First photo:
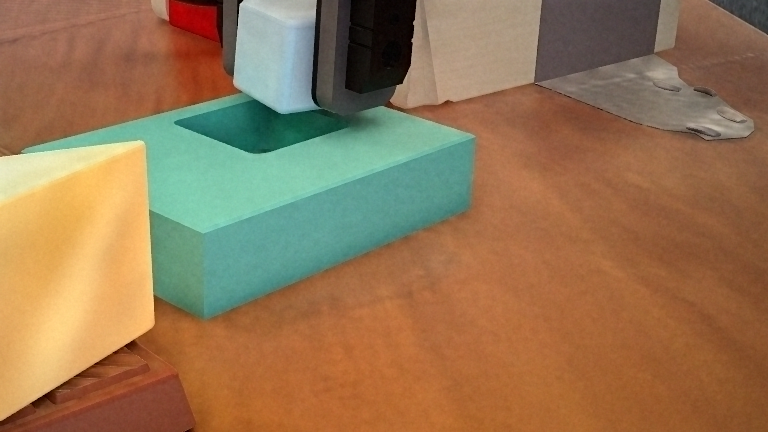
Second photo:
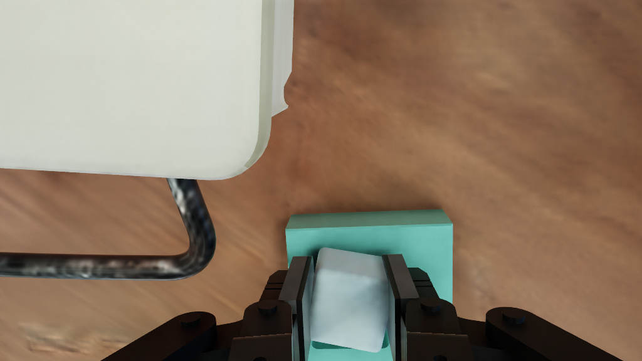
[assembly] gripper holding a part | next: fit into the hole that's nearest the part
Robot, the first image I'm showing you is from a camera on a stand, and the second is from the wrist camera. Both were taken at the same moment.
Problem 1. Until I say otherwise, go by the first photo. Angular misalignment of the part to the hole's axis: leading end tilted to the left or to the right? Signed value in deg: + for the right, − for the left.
-1

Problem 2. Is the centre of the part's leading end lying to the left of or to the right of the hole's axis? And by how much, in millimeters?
right, 10 mm

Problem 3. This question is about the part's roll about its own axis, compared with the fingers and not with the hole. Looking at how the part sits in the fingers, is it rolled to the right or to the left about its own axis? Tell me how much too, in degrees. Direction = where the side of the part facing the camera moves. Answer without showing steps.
left, 14 degrees

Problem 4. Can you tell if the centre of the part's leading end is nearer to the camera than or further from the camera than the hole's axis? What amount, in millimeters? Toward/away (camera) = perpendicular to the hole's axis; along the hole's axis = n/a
further, 9 mm

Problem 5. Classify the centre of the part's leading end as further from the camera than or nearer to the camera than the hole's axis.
further

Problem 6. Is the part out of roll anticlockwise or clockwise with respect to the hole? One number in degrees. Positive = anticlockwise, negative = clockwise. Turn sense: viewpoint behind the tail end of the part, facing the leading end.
-14

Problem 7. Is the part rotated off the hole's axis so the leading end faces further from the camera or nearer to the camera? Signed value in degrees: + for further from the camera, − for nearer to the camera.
0
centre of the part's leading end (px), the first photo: (302, 95)
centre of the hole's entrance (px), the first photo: (262, 124)
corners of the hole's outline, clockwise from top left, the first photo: (168, 122), (266, 96), (354, 125), (257, 155)
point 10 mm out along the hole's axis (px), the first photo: (262, 82)
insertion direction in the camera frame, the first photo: [-0.05, 0.92, 0.39]
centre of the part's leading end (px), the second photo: (347, 283)
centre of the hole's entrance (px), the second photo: (348, 311)
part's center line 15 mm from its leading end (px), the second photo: (347, 303)
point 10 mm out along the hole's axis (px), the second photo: (348, 325)
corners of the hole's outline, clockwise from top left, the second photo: (306, 273), (388, 270), (390, 348), (311, 349)
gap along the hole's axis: 4 mm
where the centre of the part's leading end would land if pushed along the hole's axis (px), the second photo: (347, 278)
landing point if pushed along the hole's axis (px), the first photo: (302, 112)

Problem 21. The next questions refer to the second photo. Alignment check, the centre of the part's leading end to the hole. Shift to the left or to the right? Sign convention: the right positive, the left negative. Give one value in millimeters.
0
